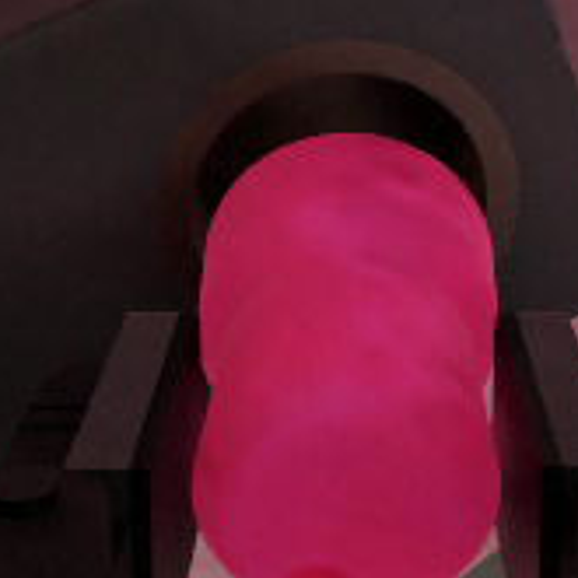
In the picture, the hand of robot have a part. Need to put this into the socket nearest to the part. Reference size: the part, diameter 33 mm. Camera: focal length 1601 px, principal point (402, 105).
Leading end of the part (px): (349, 253)
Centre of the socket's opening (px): (340, 208)
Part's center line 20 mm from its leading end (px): (348, 349)
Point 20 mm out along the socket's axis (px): (359, 295)
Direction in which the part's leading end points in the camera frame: [-0.03, -0.42, 0.91]
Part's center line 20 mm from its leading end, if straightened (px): (370, 349)
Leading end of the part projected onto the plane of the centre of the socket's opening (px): (341, 221)

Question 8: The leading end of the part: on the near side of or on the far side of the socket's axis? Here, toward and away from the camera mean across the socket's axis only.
Far side

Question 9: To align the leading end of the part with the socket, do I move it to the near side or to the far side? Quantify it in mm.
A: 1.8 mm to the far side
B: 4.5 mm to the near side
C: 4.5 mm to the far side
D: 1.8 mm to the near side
D

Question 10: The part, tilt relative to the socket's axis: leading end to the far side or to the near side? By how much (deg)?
Far side, 1.5°

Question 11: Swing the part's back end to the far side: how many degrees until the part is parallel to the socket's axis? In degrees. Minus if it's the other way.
1.5

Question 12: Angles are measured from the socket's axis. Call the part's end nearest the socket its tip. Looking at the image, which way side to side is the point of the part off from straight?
Right

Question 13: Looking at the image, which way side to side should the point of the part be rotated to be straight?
Left
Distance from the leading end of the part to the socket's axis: 1.8 mm
